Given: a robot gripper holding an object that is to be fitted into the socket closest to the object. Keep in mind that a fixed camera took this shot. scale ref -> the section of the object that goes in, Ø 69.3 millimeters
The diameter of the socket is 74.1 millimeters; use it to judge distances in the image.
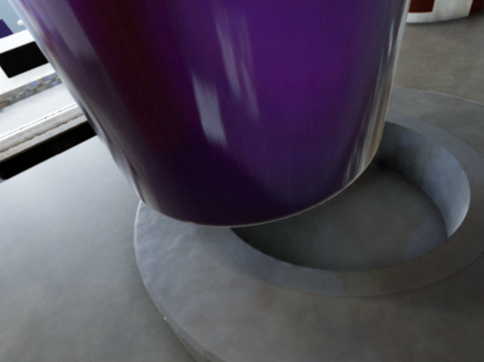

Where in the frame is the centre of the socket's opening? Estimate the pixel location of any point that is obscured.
(325, 173)

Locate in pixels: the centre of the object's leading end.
(245, 142)

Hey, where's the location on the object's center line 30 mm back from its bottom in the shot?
(222, 28)

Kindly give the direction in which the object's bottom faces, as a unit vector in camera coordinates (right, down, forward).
[0.24, 0.71, 0.66]

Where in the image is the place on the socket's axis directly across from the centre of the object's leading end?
(327, 119)

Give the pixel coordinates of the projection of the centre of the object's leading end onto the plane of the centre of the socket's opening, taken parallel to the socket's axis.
(254, 192)

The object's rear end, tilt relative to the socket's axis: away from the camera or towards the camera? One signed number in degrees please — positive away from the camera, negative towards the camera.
-1

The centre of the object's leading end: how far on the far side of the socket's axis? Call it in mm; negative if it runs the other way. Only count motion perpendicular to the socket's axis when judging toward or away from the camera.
-6.8

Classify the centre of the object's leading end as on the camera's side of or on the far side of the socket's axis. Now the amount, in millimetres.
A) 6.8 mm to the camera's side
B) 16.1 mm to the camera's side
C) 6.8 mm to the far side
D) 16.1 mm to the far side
A

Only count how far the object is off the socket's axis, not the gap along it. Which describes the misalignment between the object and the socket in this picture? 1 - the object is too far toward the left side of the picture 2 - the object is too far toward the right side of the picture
1

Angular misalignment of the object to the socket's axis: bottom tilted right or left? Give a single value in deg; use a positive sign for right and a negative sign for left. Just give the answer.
+1
